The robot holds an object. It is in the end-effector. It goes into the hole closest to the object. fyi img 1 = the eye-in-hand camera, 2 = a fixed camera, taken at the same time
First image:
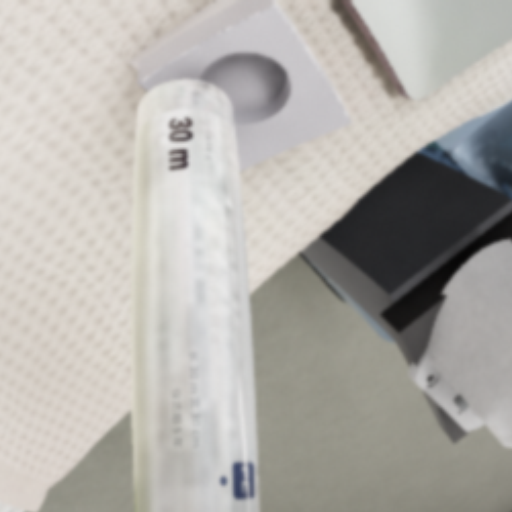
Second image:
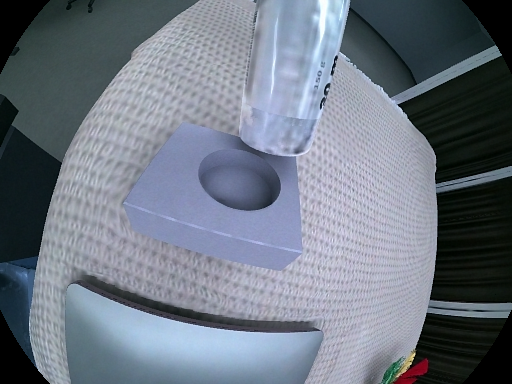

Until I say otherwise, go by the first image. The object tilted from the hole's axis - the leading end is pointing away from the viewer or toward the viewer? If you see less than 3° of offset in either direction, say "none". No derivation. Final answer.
toward
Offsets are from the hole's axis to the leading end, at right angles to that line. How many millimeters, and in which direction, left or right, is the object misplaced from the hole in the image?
24 mm, left
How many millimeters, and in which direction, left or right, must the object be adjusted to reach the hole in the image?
24 mm, right
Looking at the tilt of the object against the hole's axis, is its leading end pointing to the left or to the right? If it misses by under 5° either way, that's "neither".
neither
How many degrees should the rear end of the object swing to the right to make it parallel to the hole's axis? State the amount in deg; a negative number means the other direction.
2
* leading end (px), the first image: [184, 109]
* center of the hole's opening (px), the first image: [244, 89]
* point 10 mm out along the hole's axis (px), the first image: [246, 101]
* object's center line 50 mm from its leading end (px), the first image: [187, 205]
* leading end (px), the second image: [274, 139]
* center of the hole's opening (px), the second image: [241, 175]
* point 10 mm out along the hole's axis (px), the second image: [246, 158]
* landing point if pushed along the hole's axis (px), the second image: [268, 155]
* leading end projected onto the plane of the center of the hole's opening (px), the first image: [184, 96]
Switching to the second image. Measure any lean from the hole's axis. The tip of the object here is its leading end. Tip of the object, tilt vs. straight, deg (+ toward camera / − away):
6°
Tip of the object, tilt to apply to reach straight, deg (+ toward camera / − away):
-6°
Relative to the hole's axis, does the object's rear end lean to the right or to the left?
left
